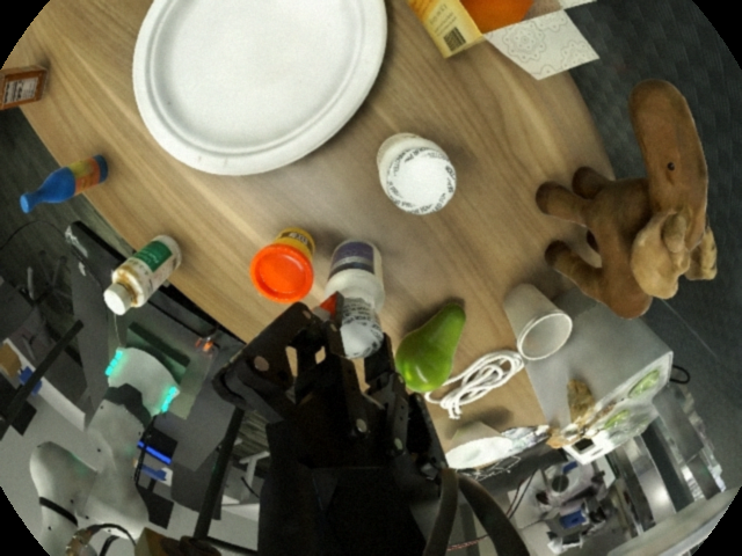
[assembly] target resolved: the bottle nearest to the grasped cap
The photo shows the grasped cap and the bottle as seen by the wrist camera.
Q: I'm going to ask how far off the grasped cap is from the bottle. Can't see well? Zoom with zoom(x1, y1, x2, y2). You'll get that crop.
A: zoom(290, 260, 410, 380)
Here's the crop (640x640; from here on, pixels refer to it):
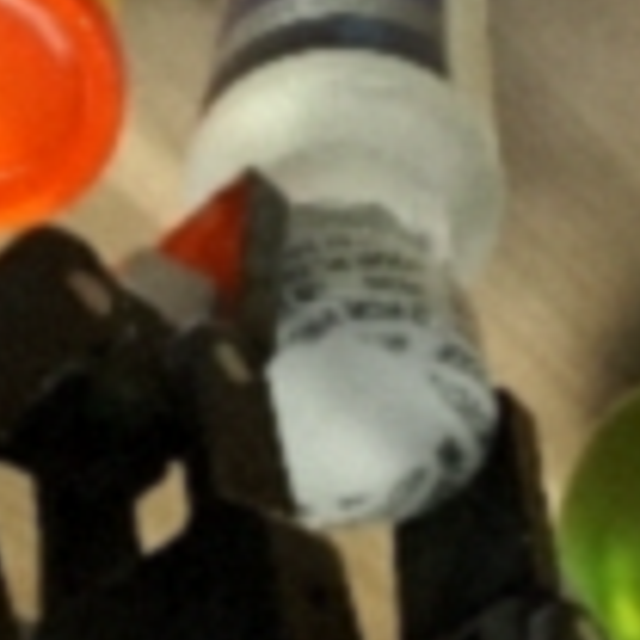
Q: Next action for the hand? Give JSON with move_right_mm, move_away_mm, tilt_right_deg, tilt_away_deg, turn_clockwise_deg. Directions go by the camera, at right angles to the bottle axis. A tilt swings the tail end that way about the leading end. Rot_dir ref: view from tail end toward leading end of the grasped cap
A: {"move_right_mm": -0.2, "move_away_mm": -5.0, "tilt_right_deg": 0, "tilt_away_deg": 1, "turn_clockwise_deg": 0}
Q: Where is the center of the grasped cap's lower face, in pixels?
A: (336, 336)
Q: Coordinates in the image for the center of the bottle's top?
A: (337, 295)
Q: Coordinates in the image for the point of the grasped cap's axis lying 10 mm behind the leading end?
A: (334, 386)
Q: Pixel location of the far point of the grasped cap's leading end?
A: (331, 440)
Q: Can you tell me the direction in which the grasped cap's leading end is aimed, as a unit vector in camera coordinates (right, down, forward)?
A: [-0.02, -0.51, 0.86]
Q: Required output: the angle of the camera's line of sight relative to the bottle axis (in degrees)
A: 39.0
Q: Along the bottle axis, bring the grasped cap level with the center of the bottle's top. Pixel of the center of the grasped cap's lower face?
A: (337, 324)
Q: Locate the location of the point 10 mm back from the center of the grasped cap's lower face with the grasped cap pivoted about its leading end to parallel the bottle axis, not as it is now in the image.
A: (334, 387)
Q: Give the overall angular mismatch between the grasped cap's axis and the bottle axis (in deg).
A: 0.8
